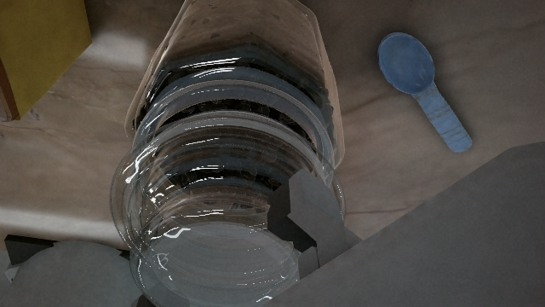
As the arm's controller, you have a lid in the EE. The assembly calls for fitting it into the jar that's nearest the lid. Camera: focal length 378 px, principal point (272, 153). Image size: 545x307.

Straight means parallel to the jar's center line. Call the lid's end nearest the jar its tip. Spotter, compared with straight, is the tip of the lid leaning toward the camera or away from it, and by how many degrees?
Away from the camera, 5°
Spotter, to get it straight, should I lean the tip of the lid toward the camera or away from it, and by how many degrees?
Toward the camera, 5°
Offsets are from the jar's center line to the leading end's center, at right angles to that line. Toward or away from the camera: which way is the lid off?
Toward the camera
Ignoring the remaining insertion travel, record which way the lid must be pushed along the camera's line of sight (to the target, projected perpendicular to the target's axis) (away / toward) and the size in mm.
Away, 4 mm
